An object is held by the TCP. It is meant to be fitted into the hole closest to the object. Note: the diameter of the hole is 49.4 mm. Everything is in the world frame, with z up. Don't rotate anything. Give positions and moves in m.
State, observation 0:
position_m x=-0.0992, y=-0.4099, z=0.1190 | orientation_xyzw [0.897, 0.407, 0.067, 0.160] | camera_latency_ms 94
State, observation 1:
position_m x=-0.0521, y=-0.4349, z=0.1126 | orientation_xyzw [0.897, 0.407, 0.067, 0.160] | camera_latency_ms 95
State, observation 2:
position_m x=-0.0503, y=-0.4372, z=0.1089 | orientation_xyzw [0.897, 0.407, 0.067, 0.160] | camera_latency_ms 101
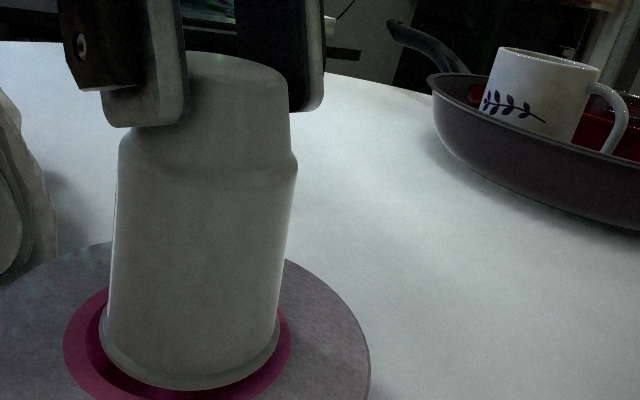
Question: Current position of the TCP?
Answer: x=-0.0503, y=-0.4372, z=0.1089
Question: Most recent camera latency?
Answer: 101 ms
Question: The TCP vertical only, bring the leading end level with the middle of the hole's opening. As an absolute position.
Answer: x=-0.0503, y=-0.4372, z=0.1059
